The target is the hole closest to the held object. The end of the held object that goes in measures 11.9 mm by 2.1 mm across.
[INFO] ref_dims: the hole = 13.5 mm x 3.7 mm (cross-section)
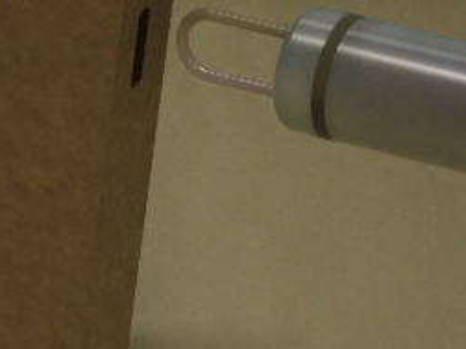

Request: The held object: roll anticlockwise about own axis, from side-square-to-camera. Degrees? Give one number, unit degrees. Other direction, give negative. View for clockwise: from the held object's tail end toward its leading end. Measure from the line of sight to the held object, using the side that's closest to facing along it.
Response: 25

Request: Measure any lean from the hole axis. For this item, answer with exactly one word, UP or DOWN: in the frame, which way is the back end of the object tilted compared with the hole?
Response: UP

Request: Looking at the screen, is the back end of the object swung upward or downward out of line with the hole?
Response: upward

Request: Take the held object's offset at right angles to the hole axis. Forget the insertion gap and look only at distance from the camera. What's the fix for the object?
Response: Move it away from the camera.

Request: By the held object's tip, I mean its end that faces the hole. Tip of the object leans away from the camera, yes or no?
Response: Yes

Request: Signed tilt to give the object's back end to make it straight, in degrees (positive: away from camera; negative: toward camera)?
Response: +4°

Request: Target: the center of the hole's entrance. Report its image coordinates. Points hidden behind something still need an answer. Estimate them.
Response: (140, 47)

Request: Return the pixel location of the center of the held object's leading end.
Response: (176, 36)

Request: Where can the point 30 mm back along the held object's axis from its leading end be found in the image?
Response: (354, 80)

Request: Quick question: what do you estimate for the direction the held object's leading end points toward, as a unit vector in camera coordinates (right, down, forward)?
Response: [-0.87, -0.25, 0.42]

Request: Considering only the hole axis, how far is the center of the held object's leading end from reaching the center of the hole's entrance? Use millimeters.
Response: 6.2 mm

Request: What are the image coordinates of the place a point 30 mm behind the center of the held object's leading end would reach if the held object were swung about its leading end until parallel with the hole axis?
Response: (356, 94)

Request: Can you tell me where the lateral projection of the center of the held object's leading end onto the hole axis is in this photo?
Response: (176, 59)

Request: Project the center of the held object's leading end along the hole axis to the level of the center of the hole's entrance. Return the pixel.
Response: (139, 25)
